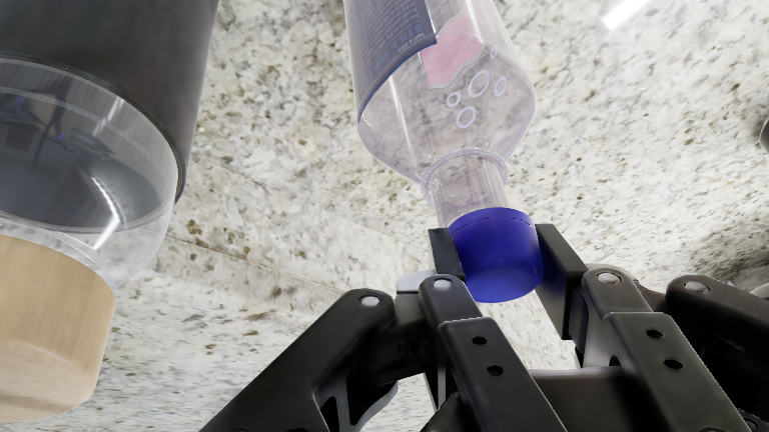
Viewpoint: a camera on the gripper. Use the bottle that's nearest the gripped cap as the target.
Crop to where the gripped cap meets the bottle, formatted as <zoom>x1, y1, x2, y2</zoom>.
<zoom>380, 160, 570, 350</zoom>
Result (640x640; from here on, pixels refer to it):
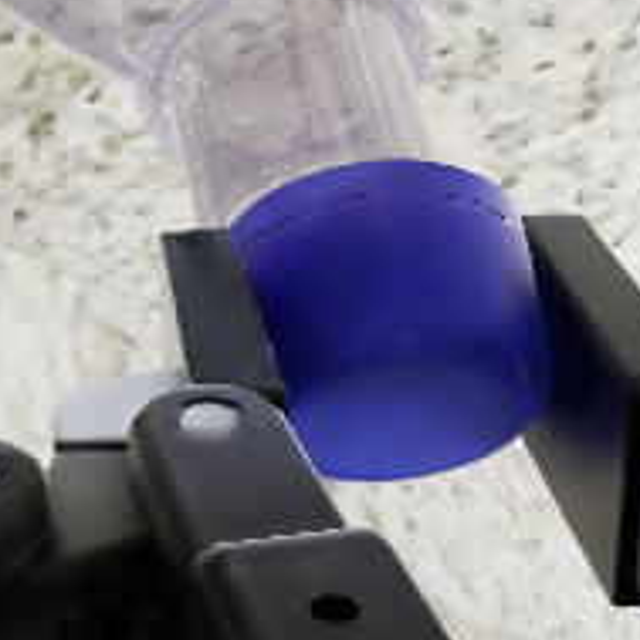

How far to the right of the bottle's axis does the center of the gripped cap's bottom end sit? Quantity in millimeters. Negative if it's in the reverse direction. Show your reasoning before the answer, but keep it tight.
Leading end at [367, 248], bottle at [326, 227]
Gap along the axis ≈ 2.4 mm
Pushed straight on, it lands at [361, 229]
Its miss has a component of 32.8 px right
Scale that way ≈ 10.17 px/mm
Offset = 32.8 / 10.17 = 3.2 mm
So: 3.2

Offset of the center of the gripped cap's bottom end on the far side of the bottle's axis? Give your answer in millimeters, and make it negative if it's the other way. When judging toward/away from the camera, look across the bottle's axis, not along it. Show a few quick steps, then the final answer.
Leading end at [367, 248], bottle at [326, 227]
Gap along the axis ≈ 2.4 mm
Pushed straight on, it lands at [361, 229]
Its miss has a component of 10.4 px to the far side
Scale that way ≈ 5.58 px/mm
Offset = 10.4 / 5.58 = 1.9 mm
So: 1.9

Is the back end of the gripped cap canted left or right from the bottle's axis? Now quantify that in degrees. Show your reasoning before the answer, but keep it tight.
Leading end at [367, 248]
10 mm back along its center line: [382, 334]
If it were straight, that would be at [392, 332]
The difference has a component of 9.6 px left
At about 10.63 px/mm, that's 9.6 / 10.63 = 0.9 mm
Its back end leans asin(0.9 / 10) = 5° that way, so its leading end points right
So: 5° left

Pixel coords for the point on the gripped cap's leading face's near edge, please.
[343, 162]

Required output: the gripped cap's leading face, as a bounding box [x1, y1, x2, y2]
[216, 156, 521, 328]

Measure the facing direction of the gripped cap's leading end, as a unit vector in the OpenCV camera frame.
[-0.02, -0.80, 0.60]

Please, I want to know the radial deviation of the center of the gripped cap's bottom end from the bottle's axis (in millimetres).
3.7
